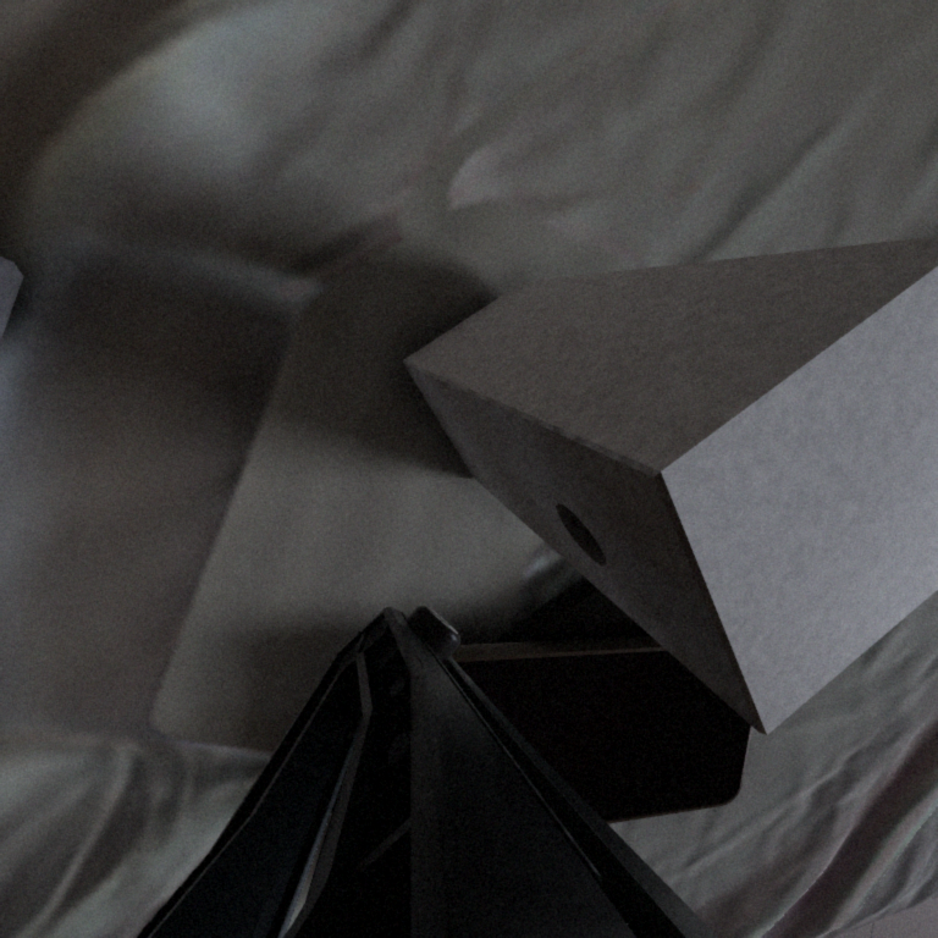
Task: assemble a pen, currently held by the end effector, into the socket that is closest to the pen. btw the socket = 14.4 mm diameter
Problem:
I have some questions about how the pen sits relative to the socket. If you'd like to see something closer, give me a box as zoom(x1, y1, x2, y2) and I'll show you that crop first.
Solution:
zoom(350, 470, 630, 750)
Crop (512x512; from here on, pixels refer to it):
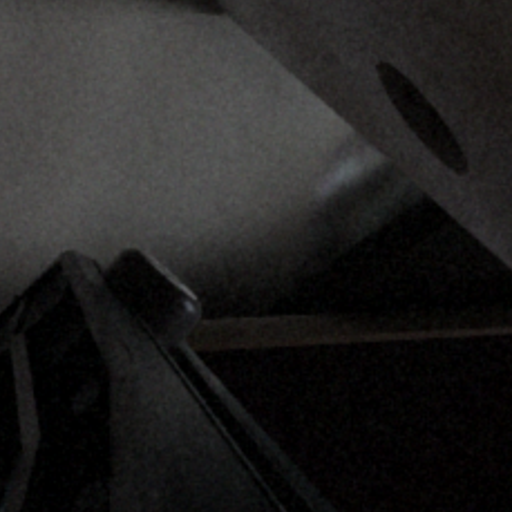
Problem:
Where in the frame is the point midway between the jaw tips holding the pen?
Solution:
(80, 334)
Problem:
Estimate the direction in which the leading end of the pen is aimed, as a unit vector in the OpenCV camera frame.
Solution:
[0.64, -0.74, 0.18]
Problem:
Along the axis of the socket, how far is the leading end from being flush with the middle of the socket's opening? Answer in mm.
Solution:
29.3 mm
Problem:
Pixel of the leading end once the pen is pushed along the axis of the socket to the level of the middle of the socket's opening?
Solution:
(409, 96)
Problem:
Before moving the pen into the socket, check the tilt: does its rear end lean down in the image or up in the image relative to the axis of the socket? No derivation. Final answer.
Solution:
Down
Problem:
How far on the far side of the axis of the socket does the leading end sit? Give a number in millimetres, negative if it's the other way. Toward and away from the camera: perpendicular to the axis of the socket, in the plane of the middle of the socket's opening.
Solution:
-2.1
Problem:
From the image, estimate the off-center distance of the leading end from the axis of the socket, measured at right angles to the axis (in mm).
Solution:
3.2 mm
